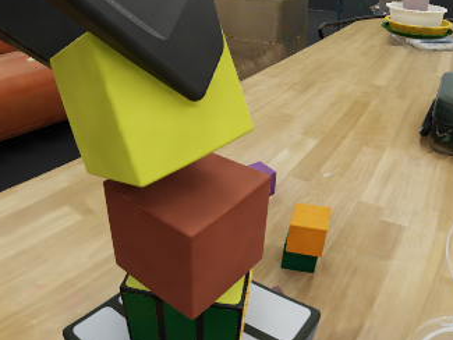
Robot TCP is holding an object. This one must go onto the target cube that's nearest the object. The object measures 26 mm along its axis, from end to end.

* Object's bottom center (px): (166, 155)
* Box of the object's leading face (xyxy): [87, 129, 255, 189]
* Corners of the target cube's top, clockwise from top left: (100, 180), (184, 139), (273, 173), (190, 237)
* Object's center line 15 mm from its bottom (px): (142, 82)
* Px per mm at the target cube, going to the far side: 2.6
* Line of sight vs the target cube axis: 57 degrees
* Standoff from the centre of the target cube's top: 7.2 mm
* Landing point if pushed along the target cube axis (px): (168, 185)
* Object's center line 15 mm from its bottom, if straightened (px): (162, 83)
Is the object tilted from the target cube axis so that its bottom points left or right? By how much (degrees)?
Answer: Right, 16 degrees
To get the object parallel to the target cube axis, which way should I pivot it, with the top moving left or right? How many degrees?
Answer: Right, 16 degrees
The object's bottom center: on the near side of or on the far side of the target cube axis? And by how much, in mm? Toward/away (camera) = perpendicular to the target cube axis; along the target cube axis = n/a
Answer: Near side, 1.9 mm
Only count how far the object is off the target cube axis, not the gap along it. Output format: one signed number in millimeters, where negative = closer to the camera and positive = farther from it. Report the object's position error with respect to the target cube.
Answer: -1.9
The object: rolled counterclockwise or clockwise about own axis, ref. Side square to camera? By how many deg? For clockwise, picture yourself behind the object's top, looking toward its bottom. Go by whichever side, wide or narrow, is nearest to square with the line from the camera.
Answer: Counterclockwise, 28 degrees
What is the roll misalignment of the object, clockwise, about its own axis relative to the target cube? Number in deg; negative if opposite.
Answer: 9
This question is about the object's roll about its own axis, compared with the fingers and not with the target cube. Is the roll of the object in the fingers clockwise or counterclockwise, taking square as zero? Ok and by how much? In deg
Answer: Counterclockwise, 1 degree
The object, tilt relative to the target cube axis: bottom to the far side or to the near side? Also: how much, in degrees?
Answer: Near side, 16 degrees
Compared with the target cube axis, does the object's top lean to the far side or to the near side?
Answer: Far side
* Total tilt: 22 degrees
